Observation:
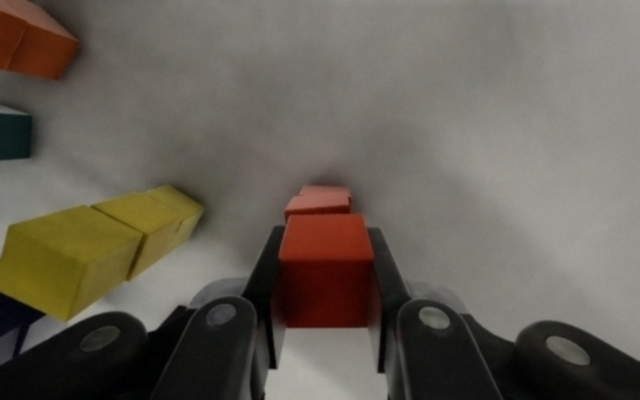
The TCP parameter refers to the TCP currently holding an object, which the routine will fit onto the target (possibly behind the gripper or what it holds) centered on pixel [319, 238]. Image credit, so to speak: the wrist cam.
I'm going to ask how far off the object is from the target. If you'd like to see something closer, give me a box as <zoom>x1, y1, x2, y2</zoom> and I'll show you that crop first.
<zoom>240, 180, 390, 330</zoom>
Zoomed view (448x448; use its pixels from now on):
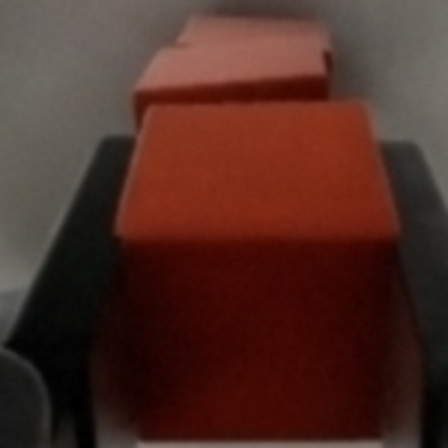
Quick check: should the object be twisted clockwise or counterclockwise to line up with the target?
counterclockwise
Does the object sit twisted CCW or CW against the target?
It sits twisted 4° CW.
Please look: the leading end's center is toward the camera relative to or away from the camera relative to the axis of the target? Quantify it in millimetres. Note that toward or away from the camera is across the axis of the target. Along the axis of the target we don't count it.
toward, 0.9 mm
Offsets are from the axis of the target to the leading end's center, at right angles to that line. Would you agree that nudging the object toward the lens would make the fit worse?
Yes
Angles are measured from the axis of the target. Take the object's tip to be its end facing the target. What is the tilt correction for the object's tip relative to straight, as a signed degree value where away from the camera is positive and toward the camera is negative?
+10°
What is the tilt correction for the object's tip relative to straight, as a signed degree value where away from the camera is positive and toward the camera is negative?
+10°
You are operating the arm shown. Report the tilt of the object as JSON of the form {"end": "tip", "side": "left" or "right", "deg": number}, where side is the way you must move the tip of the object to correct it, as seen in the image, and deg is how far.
{"end": "tip", "side": "right", "deg": 2}
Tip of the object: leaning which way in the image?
Left
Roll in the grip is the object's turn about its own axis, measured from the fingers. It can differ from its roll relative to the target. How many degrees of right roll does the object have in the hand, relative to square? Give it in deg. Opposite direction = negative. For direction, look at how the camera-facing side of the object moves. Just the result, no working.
-2
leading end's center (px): (259, 193)
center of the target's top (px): (238, 176)
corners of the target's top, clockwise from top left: (129, 91), (329, 73), (343, 257), (154, 271)
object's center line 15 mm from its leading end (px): (259, 273)
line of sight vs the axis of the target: 22 degrees
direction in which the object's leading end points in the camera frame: [0.03, -0.41, 0.91]
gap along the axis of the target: 7.1 mm
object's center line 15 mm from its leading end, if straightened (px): (256, 251)
